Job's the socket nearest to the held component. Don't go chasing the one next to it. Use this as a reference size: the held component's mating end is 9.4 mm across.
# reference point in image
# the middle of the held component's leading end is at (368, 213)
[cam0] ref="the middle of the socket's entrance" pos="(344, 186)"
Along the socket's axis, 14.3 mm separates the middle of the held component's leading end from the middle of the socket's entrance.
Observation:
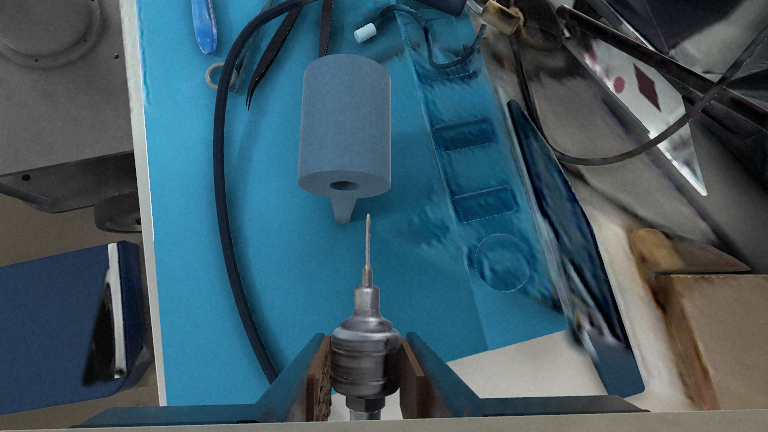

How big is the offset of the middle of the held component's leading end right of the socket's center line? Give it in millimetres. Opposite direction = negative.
9.4
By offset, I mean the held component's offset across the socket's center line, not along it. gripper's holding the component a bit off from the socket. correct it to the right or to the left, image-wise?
to the left
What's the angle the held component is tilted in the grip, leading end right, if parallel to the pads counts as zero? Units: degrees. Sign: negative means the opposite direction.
1
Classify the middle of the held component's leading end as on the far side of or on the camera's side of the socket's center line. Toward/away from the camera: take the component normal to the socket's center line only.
camera's side
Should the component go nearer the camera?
No
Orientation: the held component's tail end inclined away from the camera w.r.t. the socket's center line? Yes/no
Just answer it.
yes
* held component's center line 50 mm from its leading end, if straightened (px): (366, 357)
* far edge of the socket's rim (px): (345, 190)
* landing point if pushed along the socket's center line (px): (368, 176)
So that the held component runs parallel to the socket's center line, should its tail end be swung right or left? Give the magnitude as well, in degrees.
0°
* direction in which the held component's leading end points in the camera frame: [0.01, -1.00, 0.09]
